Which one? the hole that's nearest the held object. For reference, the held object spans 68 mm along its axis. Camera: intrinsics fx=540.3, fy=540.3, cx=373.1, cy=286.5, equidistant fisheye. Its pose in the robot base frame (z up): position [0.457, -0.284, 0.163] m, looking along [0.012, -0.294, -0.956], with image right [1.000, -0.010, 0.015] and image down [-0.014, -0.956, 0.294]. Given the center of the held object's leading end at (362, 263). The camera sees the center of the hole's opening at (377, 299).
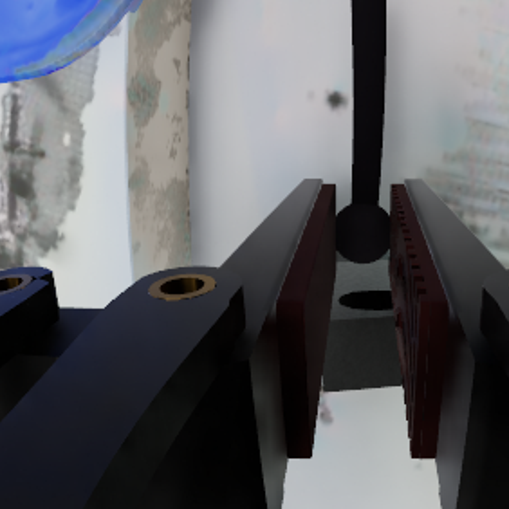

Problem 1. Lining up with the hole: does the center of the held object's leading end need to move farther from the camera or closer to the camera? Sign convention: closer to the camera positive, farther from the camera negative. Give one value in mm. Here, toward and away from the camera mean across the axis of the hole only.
-1.9
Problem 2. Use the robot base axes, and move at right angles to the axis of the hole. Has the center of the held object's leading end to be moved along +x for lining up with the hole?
Yes
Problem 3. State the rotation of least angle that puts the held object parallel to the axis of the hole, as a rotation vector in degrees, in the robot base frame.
[-1, 0, 1]
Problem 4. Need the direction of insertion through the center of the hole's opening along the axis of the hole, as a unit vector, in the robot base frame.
[0.00, -1.00, 0.00]
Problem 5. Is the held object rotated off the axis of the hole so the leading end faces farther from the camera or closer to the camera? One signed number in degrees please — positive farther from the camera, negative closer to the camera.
1
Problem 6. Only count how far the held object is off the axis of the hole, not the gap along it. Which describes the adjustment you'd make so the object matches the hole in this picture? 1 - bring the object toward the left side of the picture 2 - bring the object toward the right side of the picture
2
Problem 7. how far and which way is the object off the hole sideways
3.4 mm left
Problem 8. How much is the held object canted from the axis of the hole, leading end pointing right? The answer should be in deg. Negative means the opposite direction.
-1
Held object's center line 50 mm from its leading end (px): (363, 43)
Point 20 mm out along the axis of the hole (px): (377, 217)
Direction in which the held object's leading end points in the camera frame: [-0.01, 0.95, 0.31]
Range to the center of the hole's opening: 13.0 cm
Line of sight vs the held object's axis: 75 degrees
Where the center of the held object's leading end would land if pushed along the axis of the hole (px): (363, 302)
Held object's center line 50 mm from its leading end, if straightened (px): (360, 44)
